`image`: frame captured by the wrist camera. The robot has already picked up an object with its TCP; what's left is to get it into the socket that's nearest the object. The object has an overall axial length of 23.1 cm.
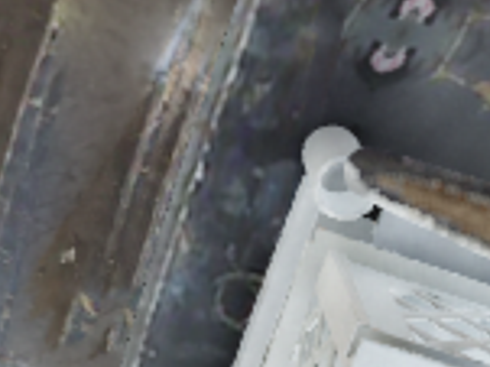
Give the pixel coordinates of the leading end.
(368, 171)

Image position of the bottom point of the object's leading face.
(370, 197)

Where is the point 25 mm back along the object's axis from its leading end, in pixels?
(394, 182)

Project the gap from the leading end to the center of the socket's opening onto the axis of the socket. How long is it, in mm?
Hard to tell from nearly end-on: about 0 to 10 mm. A side view would settle it.

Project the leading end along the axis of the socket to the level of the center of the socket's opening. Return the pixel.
(367, 169)

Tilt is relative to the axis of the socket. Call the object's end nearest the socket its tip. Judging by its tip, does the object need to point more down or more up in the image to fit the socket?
up

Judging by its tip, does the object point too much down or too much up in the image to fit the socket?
down

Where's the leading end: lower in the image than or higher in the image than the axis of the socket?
higher

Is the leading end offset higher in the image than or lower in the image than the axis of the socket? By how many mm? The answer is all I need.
5.5 mm higher

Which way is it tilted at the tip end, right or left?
left

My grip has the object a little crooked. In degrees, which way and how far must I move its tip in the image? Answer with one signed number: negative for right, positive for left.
-10°
